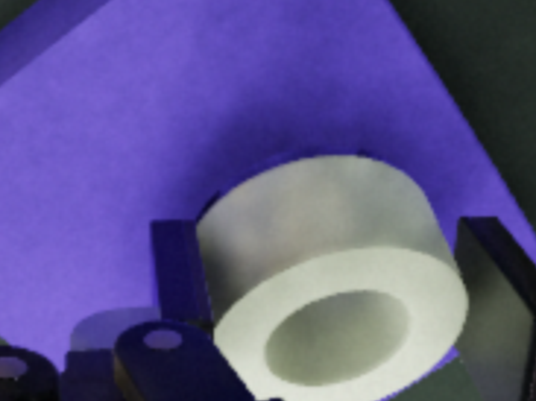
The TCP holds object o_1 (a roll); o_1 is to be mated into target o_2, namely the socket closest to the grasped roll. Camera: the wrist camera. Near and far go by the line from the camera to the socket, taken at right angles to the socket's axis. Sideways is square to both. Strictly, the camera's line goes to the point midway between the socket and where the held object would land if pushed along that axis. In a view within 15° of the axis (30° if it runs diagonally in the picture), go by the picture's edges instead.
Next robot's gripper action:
Swing the roll's rear end 3.8° right and 9.4° closer to the camera, pivoting on its leading end. Shift the roll 8.3 mm farther from the camera. Then guide it straight in.
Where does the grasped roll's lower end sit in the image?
(308, 248)
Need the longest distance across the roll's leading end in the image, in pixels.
256 px
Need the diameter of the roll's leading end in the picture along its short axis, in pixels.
165 px
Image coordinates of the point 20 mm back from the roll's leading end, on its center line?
(339, 342)
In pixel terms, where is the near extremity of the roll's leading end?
(269, 166)
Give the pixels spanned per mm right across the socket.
5.5
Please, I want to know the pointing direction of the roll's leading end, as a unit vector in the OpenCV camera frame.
[-0.14, -0.74, 0.65]
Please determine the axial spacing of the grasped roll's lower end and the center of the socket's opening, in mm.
8.1 mm
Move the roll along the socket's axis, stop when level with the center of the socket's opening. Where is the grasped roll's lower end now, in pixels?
(295, 220)
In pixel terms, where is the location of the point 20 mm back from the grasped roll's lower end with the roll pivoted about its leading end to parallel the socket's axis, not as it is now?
(342, 326)
